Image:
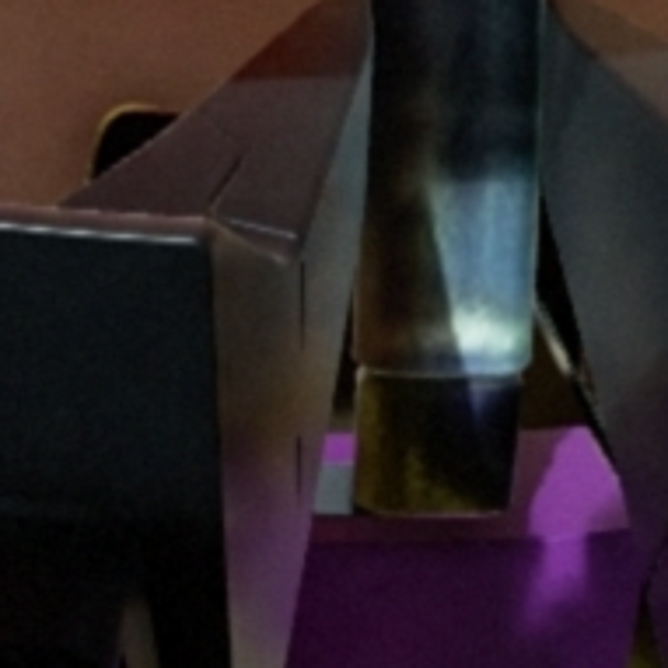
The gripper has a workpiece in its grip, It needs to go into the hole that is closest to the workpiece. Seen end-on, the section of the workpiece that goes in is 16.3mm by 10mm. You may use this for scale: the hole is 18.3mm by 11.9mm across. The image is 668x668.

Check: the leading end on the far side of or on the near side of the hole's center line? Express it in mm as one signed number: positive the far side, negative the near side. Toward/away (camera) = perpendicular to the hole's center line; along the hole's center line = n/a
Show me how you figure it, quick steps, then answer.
Leading end at (432, 500), hole at (367, 488)
Gap along the axis ≈ 4.1 mm
Pushed straight in, it lands at (429, 532)
Its miss has a component of 42.3 px to the near side
Scale that way ≈ 4.26 px/mm
Offset = 42.3 / 4.26 = 9.9 mm
Final answer: -9.9
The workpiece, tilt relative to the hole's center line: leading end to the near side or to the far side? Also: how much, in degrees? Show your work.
If it were straight, the workpiece would be seen about 61° from end-on
It's seen about 64° from end-on
Its tail end leans 64 - 61 = 3° to the far side, so its leading end points to the near side
Final answer: 3° to the near side
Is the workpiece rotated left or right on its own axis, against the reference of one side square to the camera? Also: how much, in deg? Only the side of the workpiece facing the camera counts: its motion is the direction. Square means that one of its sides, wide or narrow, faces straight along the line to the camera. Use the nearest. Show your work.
Across its leading end, its midline runs from (353, 497) to (511, 501)
Square to the camera, that would run from (353, 496) to (511, 502)
So it's rolled about 1° right
Final answer: 1° right
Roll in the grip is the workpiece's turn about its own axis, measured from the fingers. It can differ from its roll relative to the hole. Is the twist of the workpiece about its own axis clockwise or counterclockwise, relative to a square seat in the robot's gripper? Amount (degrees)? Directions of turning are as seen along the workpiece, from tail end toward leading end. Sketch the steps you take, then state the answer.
Across its leading end, its midline runs from (353, 497) to (511, 501)
Square in the fingers, that would run from (352, 500) to (510, 498)
So it's rolled about 5° clockwise
Final answer: 5° clockwise
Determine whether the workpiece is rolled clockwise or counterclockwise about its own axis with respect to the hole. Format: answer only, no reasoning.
Clockwise
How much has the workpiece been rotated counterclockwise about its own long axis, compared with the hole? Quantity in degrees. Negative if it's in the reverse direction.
-7
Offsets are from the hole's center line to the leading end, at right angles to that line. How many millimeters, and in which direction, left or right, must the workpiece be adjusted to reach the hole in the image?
7.0 mm, left
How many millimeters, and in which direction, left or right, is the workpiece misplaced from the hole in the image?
7.0 mm, right
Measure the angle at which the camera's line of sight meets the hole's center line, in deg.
62
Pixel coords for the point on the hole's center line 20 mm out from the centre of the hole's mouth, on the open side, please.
(374, 330)
